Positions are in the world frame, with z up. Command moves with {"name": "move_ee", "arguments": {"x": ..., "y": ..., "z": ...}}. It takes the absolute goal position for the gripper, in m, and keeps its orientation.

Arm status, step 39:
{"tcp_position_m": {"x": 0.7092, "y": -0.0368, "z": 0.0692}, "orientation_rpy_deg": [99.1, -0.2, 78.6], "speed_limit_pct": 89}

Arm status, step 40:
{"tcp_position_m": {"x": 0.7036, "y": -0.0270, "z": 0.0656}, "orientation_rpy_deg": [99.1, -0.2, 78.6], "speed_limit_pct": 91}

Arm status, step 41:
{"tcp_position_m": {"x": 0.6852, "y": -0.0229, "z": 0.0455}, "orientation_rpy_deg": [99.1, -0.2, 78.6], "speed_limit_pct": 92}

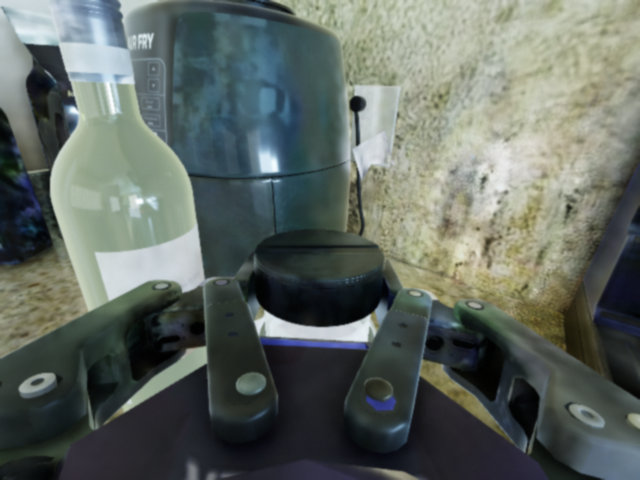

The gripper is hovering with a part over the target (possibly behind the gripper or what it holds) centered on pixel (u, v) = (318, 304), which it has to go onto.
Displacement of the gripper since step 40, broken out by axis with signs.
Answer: {"x": -0.0184, "y": 0.0041, "z": -0.0201}

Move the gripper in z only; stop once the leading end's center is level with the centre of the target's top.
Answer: {"name": "move_ee", "arguments": {"x": 0.6852, "y": -0.0229, "z": 0.0373}}
